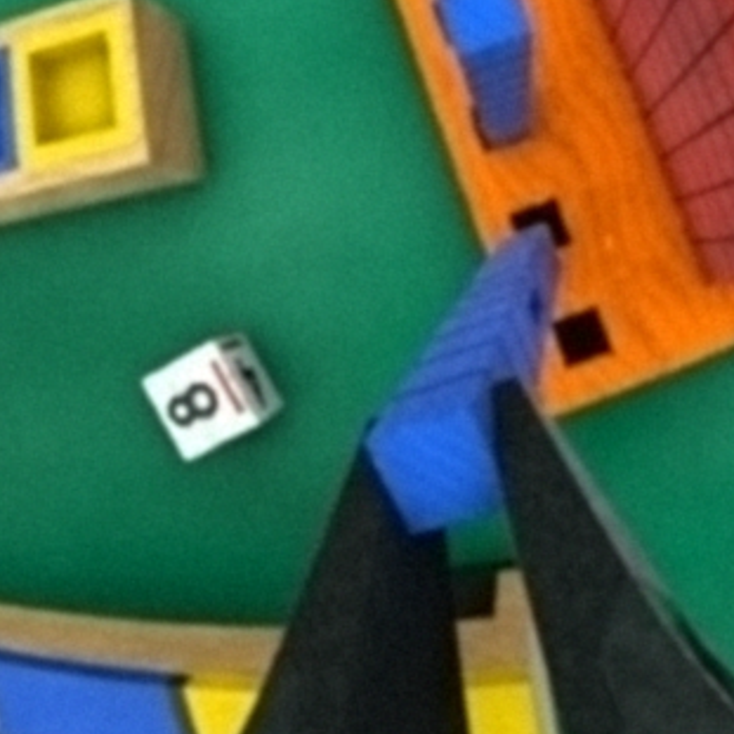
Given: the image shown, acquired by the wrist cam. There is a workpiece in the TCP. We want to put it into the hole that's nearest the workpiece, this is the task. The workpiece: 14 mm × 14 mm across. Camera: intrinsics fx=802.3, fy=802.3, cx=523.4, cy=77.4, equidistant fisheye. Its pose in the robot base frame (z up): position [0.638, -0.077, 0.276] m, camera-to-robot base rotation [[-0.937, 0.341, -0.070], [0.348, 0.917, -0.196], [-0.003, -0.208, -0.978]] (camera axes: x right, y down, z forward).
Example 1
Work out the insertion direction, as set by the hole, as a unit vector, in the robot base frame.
[0.00, 0.00, -1.00]

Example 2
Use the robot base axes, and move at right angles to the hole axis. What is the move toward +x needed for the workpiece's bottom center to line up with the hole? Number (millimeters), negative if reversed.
-5.3

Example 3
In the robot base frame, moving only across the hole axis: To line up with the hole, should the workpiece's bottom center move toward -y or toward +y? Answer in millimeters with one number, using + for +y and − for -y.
-5.8

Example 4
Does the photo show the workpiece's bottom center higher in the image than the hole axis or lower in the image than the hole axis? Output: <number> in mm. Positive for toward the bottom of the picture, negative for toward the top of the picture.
7.3

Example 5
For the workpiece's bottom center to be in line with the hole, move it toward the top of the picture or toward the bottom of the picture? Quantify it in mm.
Up, 7.3 mm

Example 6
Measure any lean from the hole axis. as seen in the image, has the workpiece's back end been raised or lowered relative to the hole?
it's been lowered.

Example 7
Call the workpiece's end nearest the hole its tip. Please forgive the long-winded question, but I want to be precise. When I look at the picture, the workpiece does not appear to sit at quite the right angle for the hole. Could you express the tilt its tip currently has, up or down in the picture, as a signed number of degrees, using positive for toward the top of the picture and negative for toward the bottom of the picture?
+11°

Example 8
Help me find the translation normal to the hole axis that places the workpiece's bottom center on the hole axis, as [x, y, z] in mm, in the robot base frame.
[-5.3, -5.8, 0.0]

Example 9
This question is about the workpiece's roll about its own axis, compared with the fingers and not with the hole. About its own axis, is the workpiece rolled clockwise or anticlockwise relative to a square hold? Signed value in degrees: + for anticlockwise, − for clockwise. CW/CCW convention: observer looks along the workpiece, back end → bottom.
1
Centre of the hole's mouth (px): (540, 228)
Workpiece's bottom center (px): (531, 252)
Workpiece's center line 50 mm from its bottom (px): (514, 295)
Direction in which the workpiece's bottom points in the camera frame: [0.09, 0.02, 1.00]
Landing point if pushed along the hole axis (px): (531, 252)
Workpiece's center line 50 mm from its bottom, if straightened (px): (533, 254)
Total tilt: 12°
